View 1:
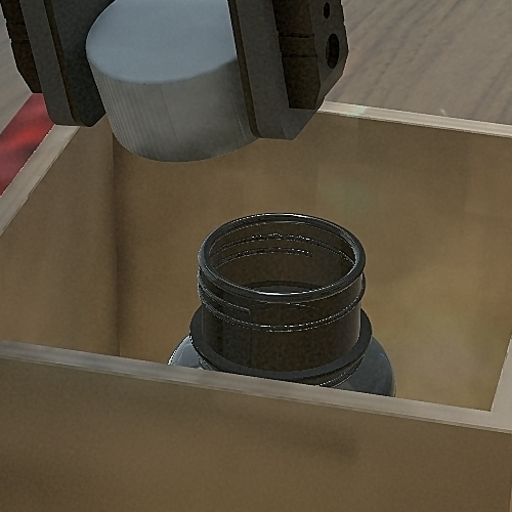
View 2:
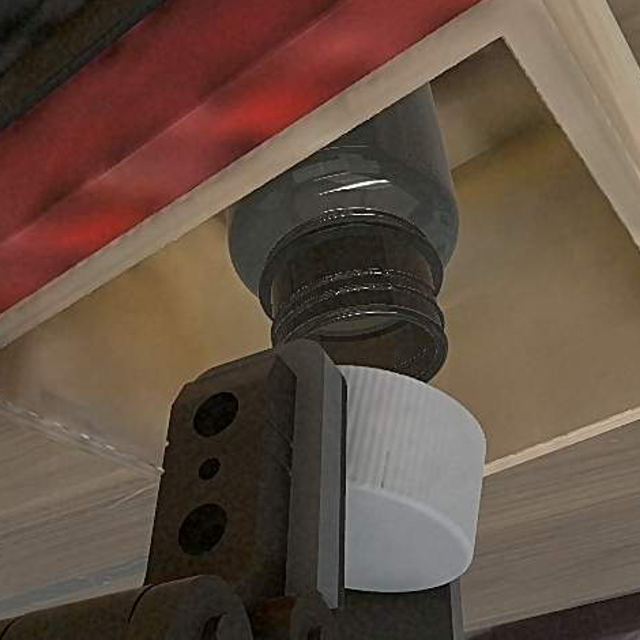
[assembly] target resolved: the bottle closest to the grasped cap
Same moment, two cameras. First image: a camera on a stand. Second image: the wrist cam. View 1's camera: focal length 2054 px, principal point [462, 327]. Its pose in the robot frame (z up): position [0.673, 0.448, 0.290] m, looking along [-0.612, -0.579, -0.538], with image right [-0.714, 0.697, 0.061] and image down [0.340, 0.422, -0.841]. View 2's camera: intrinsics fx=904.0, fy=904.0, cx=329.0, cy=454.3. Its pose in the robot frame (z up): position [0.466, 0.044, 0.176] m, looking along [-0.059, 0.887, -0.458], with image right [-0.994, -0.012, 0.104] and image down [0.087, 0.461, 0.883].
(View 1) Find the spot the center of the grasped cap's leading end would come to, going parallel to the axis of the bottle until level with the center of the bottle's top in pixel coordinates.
[205, 217]

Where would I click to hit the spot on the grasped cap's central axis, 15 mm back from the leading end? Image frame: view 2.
[349, 522]

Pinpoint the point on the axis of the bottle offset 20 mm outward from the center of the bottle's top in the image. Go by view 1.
[283, 161]

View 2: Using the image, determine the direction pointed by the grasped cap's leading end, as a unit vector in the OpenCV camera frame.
[0.18, -0.86, 0.48]

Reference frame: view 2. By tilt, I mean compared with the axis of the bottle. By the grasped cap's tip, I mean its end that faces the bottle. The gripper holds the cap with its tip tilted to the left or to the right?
The tip is tilted to the right.

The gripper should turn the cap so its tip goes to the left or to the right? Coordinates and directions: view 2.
So the tip goes to the left.

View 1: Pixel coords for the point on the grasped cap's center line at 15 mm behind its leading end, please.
[184, 38]

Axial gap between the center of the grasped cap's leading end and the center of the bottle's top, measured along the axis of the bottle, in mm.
25 mm

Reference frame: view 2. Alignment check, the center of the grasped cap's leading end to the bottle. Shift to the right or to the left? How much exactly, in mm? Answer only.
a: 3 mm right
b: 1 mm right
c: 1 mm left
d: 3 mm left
b

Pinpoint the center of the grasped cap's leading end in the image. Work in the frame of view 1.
[204, 102]

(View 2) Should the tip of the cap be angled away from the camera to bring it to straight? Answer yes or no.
no

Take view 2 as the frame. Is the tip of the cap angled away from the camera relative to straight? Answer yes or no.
yes

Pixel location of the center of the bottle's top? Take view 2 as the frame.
[362, 364]

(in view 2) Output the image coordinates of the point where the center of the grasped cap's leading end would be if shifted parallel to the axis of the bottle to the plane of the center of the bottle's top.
[347, 301]

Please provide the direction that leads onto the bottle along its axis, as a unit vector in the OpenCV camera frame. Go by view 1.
[-0.06, 0.84, 0.54]

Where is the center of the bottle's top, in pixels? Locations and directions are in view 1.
[282, 251]

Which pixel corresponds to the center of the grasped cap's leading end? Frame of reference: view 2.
[365, 434]

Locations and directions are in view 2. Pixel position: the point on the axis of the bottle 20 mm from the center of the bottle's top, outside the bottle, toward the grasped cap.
[375, 459]

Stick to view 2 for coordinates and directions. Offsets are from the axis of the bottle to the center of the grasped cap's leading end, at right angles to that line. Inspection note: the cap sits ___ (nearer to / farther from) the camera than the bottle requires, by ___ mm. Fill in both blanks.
Nearer to, 20 mm

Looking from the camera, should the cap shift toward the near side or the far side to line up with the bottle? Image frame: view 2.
Far side
